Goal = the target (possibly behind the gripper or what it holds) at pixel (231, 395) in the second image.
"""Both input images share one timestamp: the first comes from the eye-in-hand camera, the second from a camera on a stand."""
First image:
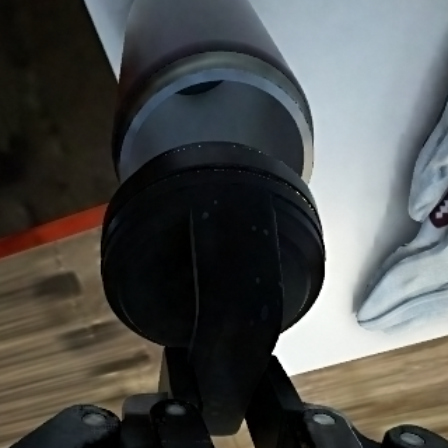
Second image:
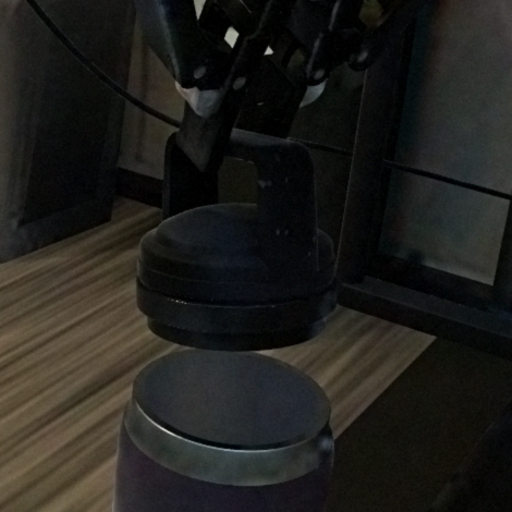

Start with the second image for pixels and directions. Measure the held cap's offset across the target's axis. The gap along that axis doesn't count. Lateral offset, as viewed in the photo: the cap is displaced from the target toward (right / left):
Left

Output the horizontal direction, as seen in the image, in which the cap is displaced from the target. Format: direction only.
left

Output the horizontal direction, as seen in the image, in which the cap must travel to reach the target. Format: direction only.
right

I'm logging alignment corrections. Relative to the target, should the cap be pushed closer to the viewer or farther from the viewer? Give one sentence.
It should be pushed closer to the viewer.

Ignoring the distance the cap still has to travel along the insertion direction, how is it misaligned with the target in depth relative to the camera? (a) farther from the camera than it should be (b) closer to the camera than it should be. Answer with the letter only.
a

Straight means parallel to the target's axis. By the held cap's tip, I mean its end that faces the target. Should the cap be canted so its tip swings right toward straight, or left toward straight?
Left

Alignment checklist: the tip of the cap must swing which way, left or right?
left

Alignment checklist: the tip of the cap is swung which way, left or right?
right

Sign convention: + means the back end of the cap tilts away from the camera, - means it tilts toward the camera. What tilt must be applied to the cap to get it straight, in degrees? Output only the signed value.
-8.0
